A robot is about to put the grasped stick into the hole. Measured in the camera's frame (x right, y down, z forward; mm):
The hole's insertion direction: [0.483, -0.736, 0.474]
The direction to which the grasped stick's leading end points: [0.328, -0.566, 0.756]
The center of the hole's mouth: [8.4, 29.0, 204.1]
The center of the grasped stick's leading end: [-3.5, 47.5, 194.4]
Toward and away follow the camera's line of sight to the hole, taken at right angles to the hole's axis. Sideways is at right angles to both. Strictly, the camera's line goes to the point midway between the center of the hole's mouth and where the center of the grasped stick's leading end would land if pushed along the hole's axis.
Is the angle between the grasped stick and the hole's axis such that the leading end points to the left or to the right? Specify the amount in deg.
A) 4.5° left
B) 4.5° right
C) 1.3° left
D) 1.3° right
A
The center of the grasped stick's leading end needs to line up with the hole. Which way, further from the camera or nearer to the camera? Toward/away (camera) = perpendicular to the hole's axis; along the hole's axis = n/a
nearer
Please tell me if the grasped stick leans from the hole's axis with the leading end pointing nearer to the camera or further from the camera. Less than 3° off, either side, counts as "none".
further
